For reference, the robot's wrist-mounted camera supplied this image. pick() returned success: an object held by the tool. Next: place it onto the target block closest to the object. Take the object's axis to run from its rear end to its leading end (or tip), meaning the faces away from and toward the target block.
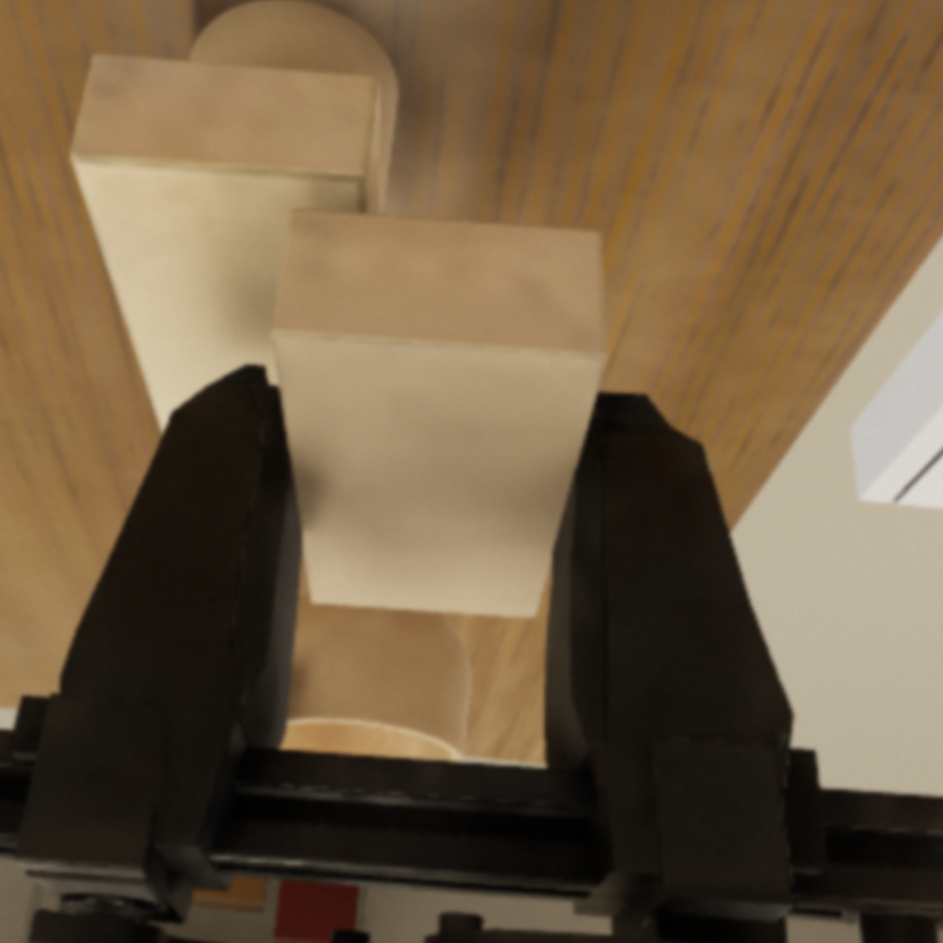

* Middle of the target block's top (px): (249,342)
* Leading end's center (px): (435,395)
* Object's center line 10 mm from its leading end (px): (430,470)
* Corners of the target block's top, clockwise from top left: (57,154), (371,172), (382,472), (167,456)
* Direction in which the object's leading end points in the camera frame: [0.08, -0.86, 0.50]
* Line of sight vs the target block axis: 57°
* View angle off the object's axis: 57°
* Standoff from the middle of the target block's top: 7 mm
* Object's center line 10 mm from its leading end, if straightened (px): (428,471)
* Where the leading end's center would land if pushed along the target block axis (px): (439,348)
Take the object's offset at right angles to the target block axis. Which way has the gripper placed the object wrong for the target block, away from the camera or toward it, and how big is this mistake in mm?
Toward the camera, 4 mm.
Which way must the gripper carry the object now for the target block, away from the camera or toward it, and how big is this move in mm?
Away from the camera, 4 mm.
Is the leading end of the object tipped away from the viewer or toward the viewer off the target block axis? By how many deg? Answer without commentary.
1° away
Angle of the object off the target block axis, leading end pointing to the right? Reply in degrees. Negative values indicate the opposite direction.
-1
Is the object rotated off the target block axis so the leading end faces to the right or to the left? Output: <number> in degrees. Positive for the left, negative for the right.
1
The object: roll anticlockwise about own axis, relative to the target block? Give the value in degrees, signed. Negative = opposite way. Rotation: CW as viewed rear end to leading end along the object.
-1
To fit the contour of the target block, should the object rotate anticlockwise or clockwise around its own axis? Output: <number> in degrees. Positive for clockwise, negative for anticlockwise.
-1
